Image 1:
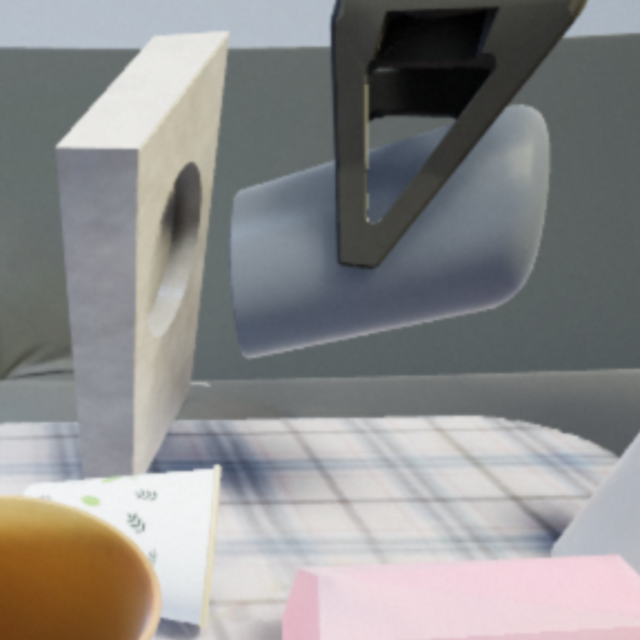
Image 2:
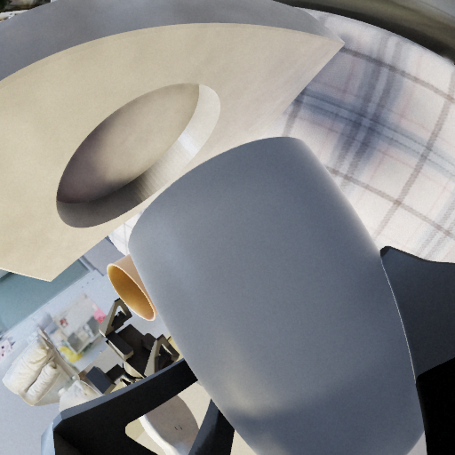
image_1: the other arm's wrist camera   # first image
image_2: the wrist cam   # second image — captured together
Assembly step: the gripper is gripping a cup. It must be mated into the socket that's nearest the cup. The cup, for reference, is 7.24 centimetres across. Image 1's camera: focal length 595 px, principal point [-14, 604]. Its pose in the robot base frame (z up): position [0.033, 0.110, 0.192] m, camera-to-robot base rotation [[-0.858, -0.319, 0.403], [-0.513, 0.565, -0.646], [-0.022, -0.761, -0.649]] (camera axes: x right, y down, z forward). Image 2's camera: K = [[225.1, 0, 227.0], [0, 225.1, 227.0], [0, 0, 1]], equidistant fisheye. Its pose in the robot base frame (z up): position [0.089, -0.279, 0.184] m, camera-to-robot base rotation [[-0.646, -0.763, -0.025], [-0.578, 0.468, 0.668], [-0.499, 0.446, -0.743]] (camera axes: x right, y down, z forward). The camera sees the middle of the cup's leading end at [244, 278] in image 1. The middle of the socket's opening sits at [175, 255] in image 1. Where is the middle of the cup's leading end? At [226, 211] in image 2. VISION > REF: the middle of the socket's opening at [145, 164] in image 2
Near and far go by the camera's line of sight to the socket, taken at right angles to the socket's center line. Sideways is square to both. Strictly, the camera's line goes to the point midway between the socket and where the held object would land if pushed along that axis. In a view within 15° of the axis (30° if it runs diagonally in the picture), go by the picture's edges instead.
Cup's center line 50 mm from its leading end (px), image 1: [367, 247]
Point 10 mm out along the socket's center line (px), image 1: [195, 257]
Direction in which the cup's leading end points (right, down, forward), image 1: [-0.84, -0.02, 0.54]
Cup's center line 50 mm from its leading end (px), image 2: [299, 334]
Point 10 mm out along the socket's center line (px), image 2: [160, 184]
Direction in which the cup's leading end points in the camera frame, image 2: [-0.49, -0.83, 0.26]
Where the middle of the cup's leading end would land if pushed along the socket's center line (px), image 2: [169, 145]
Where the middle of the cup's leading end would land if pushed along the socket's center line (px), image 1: [176, 272]
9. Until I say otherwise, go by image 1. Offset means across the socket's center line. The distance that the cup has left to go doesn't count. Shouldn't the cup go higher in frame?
Yes
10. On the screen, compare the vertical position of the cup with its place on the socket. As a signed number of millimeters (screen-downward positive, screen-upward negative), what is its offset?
+7.0 mm
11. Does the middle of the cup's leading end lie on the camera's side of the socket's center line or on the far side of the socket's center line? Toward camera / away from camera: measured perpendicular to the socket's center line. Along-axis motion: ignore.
Far side
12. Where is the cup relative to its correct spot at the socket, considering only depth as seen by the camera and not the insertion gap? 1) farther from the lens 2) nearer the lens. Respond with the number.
1
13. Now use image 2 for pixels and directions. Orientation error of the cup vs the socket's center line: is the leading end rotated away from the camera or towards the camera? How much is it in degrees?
Away, 16°
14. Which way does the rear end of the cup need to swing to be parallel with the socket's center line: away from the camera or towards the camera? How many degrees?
Away, 16°
